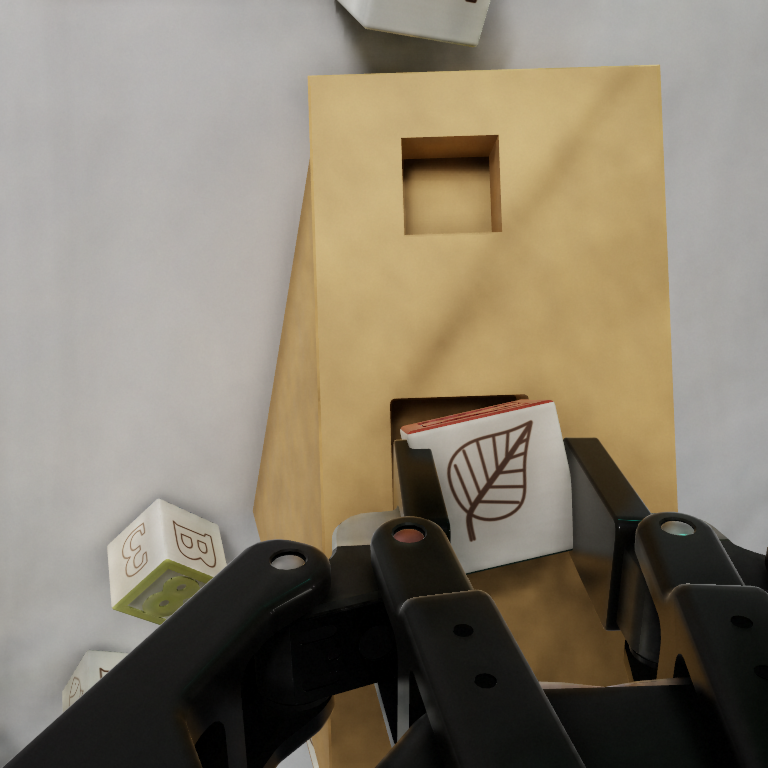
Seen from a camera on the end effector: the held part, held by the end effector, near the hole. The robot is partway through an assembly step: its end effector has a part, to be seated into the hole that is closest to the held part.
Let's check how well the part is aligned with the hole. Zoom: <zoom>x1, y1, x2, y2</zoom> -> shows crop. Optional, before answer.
<zoom>320, 300, 650, 630</zoom>
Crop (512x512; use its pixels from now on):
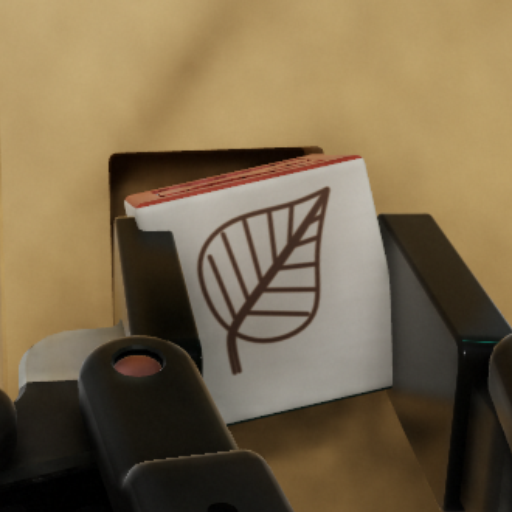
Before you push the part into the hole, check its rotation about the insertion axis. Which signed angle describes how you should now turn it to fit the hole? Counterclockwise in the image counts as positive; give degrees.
-11°
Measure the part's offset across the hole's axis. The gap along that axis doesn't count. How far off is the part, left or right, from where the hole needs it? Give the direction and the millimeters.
2.9 mm right
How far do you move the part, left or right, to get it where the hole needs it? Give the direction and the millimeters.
2.9 mm left
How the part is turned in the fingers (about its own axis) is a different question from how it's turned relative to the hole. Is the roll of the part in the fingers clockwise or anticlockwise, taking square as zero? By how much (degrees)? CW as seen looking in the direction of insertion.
anticlockwise, 11°
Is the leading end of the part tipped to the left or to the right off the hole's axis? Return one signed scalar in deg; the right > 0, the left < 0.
-1
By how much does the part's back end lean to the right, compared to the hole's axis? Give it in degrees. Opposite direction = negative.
1
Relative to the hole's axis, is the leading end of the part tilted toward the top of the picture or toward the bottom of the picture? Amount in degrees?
0°
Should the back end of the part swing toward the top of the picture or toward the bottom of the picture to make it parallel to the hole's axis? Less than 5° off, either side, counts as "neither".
neither
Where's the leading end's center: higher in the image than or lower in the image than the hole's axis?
lower
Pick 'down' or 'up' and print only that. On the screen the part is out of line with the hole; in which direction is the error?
down
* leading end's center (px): (242, 272)
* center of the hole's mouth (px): (219, 257)
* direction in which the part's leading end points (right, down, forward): [-0.03, 0.01, 1.00]
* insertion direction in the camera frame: [0.00, 0.02, 1.00]
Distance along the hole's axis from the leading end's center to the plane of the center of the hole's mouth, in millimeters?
Unclear when looking along the axis: probably 0 to 15 mm. A side view would settle it.
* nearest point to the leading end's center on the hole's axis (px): (222, 260)
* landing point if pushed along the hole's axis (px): (238, 269)
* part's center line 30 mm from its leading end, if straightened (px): (269, 294)
